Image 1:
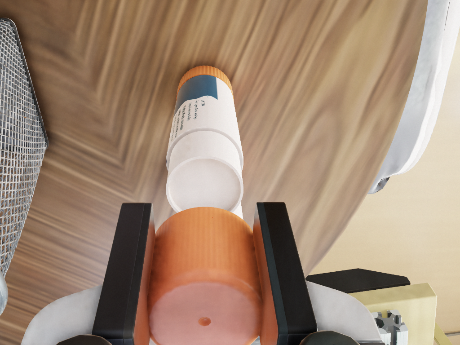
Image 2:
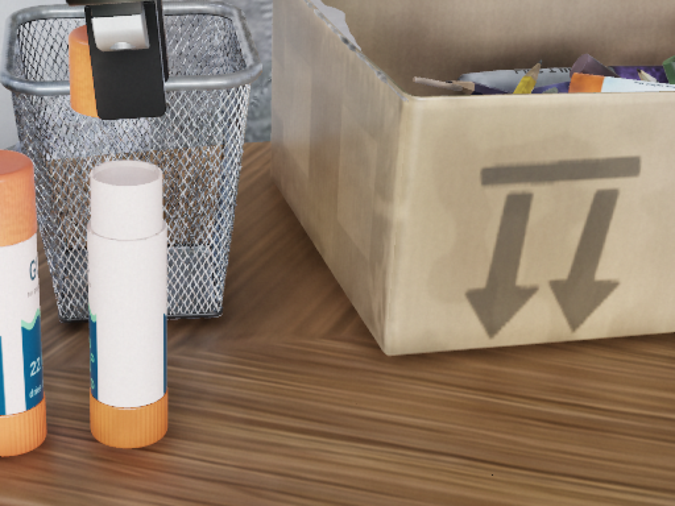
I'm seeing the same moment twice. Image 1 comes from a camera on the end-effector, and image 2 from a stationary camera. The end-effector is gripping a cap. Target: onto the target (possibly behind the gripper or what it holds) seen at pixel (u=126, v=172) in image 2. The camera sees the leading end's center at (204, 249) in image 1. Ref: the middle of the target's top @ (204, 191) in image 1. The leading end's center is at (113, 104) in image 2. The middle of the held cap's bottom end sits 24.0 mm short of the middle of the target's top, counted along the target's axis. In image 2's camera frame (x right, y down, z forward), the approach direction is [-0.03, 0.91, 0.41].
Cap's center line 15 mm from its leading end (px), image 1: (204, 290)
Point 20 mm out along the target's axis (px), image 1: (204, 229)
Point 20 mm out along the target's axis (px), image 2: (125, 115)
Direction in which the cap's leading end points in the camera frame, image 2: [-0.02, 0.91, 0.41]
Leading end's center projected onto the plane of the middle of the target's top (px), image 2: (114, 172)
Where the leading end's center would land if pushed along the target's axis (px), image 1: (204, 201)
